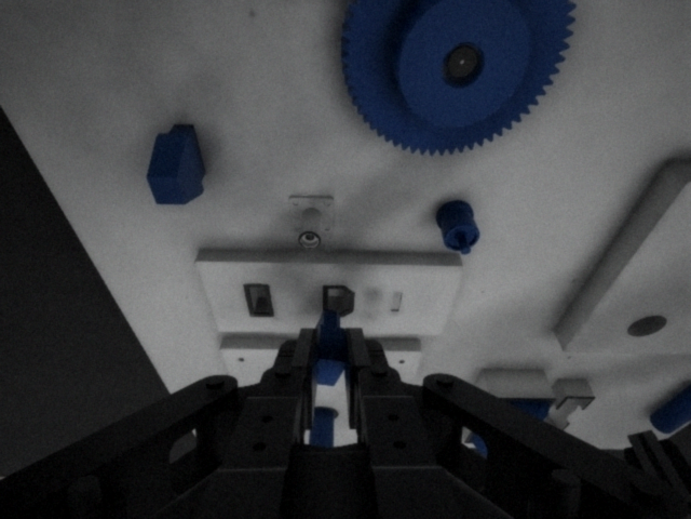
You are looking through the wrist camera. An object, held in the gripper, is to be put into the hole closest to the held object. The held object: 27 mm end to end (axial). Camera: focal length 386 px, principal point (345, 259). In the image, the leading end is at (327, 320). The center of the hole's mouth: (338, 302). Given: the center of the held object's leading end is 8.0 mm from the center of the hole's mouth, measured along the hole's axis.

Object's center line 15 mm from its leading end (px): (327, 348)
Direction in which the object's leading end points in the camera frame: [-0.02, -0.72, 0.70]
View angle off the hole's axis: 49.9°
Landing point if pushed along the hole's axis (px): (328, 307)
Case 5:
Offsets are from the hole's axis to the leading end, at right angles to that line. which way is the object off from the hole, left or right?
left
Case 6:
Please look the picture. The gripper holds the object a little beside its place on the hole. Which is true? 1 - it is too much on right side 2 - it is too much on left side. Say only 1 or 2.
2
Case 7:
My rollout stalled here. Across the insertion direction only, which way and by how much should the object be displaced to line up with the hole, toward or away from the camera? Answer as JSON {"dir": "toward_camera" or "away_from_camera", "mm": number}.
{"dir": "toward_camera", "mm": 4}
